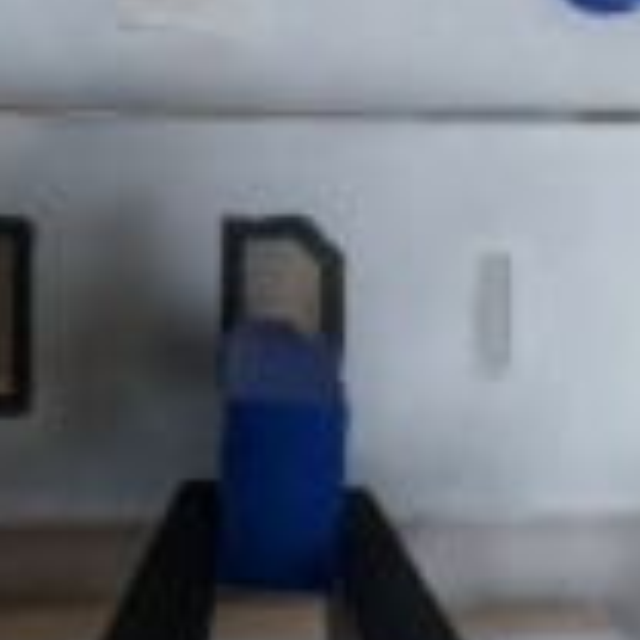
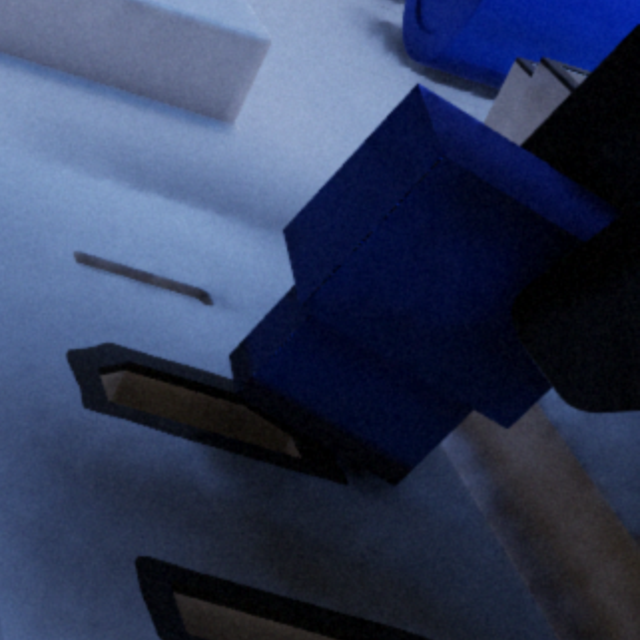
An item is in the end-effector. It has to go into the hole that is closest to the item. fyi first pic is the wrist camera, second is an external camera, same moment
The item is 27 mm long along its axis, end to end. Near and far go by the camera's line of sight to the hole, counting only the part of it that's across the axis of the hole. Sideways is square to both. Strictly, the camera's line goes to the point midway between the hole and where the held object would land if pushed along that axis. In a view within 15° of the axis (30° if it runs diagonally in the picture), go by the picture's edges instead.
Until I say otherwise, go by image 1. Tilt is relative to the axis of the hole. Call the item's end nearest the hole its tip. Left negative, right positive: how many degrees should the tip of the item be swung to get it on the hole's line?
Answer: -9°
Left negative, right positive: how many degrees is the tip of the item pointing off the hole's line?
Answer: 9°
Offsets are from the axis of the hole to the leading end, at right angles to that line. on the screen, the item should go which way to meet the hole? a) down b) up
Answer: b
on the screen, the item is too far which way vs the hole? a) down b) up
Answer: a
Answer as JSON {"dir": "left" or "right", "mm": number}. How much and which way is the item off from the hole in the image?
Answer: {"dir": "left", "mm": 2}
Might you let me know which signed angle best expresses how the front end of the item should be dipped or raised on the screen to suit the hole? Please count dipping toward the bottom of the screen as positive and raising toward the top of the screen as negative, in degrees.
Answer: +13°
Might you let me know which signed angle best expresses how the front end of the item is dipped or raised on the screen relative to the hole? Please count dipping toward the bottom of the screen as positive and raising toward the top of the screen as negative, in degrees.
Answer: -13°
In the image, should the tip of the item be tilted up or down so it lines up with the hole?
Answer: down
